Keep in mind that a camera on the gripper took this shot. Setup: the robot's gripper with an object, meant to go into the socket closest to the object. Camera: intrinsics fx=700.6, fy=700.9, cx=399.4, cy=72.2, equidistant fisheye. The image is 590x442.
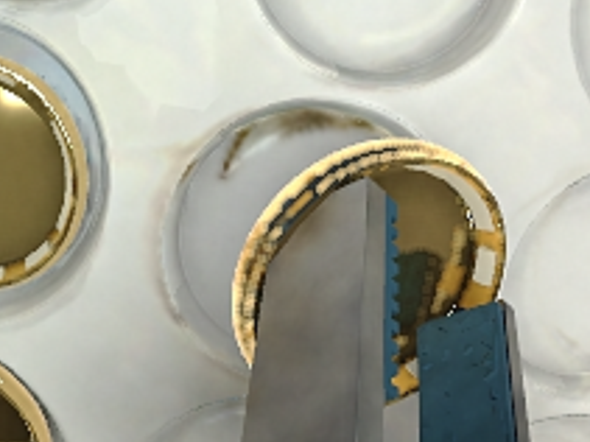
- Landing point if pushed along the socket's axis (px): (337, 234)
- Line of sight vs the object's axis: 41°
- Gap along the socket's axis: 34 mm
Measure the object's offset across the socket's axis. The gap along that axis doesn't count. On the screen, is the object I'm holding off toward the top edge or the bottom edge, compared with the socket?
top
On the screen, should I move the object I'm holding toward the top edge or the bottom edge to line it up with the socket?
bottom
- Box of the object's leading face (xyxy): [230, 137, 481, 391]
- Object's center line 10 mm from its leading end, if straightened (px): (378, 288)
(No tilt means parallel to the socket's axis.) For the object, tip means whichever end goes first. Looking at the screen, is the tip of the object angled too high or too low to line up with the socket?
Too high
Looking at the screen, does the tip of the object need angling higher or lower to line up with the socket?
Lower
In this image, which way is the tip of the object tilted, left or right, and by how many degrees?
Left, 16 degrees
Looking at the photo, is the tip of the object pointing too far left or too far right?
It's pointing too far left.
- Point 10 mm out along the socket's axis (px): (324, 261)
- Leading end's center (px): (367, 273)
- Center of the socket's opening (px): (317, 250)
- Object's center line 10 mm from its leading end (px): (389, 294)
